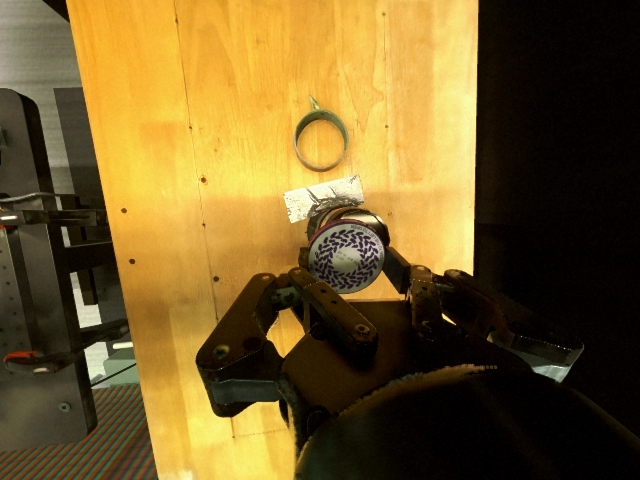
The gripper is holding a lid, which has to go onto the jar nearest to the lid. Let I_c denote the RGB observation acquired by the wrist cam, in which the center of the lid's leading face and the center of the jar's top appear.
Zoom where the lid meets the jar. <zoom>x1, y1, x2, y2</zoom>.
<zoom>260, 160, 440, 340</zoom>
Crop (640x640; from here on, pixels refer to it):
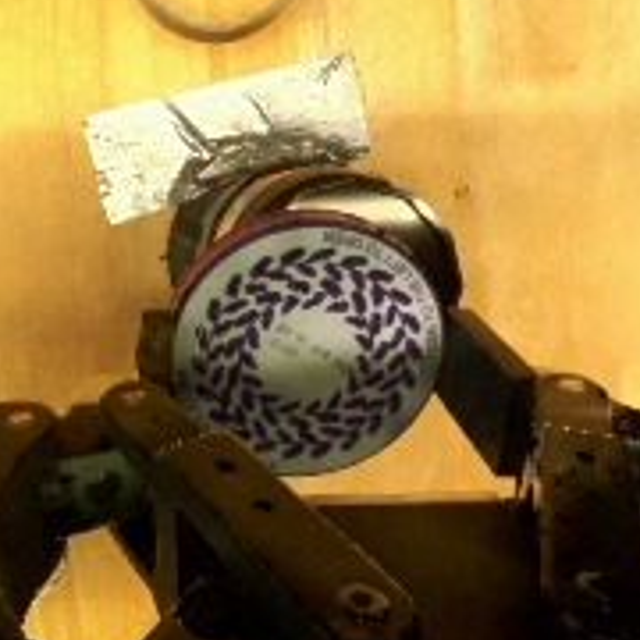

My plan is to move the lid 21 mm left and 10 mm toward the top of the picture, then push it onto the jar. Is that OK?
No. That move goes the wrong way. Swing the lid's tail end 13° toward the top of the picture, pivoting on its leading end. Shift the lid 21 mm right and 10 mm toward the top of the picture. Then guide it straight on.

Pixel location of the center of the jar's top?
(357, 287)

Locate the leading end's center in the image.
(300, 342)

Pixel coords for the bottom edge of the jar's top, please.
(355, 393)

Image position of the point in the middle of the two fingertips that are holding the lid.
(299, 336)

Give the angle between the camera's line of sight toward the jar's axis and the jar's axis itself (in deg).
16°

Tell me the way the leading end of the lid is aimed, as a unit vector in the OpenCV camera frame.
[-0.07, -0.33, 0.94]

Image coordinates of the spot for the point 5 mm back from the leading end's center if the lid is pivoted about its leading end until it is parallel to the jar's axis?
(304, 346)

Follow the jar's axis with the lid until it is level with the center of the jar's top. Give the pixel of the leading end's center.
(283, 324)

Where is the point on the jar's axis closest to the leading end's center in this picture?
(385, 300)
